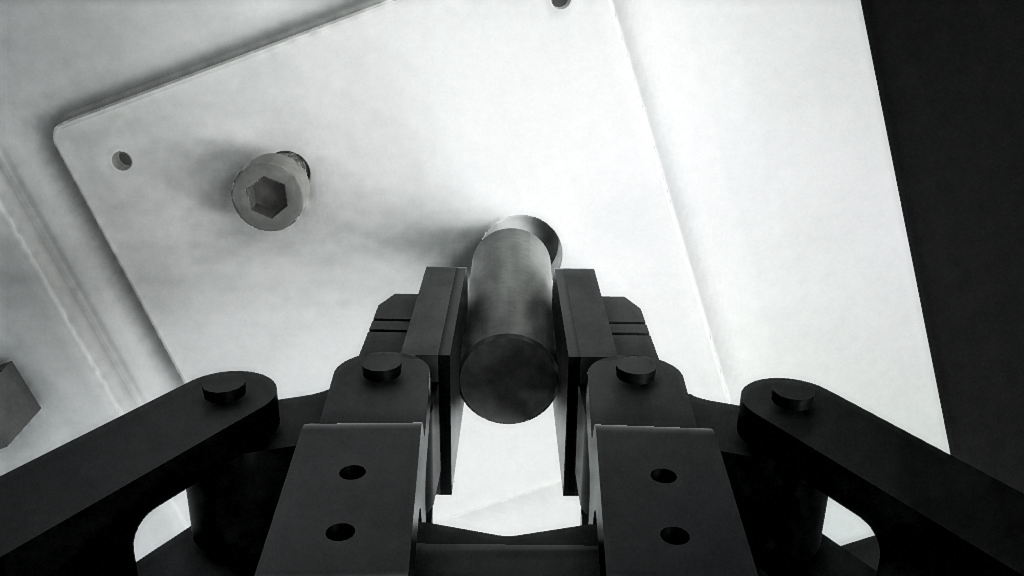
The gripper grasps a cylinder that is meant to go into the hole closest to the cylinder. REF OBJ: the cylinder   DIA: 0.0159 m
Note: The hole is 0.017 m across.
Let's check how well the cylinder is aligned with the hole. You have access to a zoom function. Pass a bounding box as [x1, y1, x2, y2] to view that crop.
[320, 150, 590, 420]
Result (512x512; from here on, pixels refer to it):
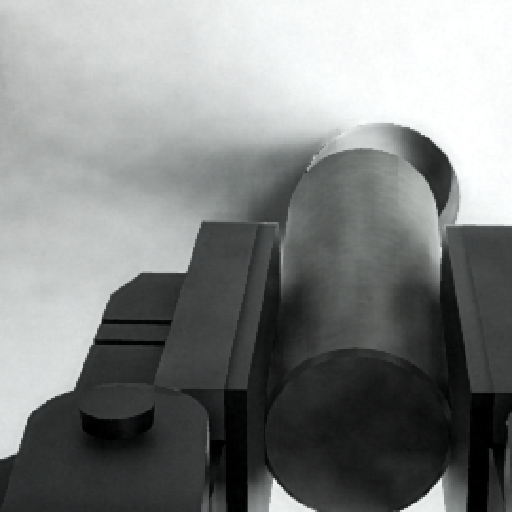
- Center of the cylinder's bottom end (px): (362, 216)
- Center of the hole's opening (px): (380, 199)
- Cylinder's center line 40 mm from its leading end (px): (358, 387)
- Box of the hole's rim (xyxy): [301, 123, 458, 273]
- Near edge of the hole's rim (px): (368, 124)
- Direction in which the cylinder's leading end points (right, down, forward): [0.01, -0.39, 0.92]
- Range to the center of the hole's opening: 19.1 cm
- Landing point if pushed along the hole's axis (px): (361, 206)

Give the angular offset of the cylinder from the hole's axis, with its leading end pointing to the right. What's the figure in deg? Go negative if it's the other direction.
+3.6

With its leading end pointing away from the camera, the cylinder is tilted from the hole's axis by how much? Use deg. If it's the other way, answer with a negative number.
-1.5
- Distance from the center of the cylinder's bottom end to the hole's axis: 2 mm
